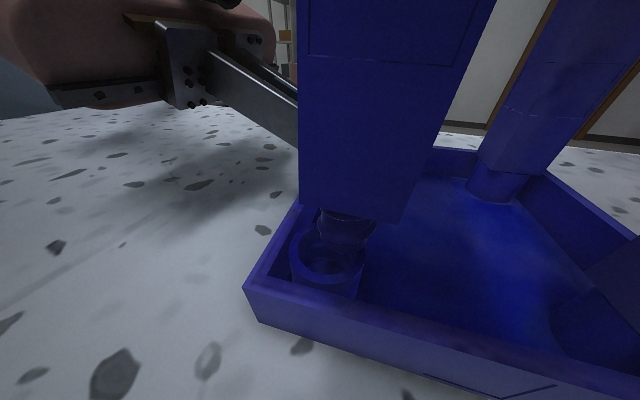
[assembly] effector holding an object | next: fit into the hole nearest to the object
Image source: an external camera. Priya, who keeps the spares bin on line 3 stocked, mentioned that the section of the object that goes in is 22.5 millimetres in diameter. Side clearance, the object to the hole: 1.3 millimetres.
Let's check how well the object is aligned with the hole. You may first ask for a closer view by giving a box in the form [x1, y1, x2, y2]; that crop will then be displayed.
[170, 0, 480, 310]
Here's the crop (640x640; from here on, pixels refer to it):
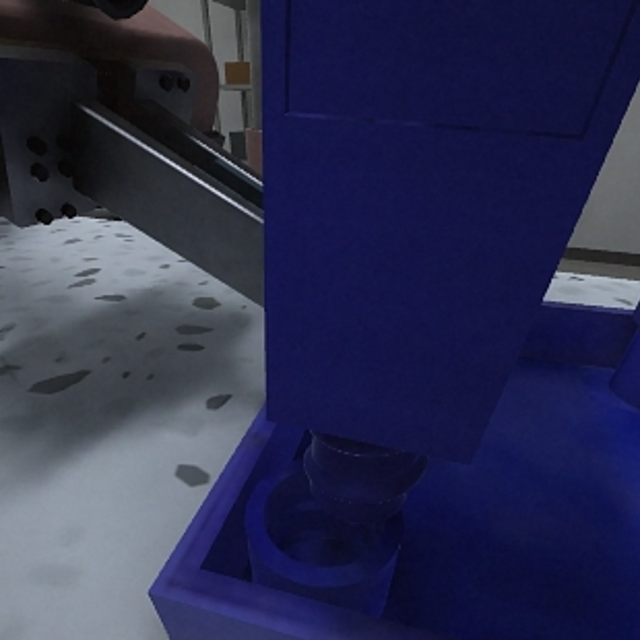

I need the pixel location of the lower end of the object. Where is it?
[357, 485]

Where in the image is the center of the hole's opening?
[324, 511]

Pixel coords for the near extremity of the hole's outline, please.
[317, 567]

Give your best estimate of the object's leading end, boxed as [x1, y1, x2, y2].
[309, 452, 405, 526]

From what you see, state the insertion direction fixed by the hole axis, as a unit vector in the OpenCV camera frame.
[-0.01, 0.79, 0.61]

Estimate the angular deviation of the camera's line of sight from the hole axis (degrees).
38 degrees

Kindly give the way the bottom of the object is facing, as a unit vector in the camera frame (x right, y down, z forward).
[-0.06, 0.79, 0.62]

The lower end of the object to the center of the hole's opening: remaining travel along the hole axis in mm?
2.4 mm

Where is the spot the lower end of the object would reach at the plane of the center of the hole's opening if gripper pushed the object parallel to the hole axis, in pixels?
[356, 493]

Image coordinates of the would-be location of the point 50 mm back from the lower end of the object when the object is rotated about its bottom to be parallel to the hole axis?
[388, 235]

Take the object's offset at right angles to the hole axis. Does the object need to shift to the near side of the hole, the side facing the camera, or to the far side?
near

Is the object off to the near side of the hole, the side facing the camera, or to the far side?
far

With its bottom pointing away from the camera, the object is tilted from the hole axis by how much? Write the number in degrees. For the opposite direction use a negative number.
0

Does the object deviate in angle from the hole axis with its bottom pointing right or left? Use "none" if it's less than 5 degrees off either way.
none
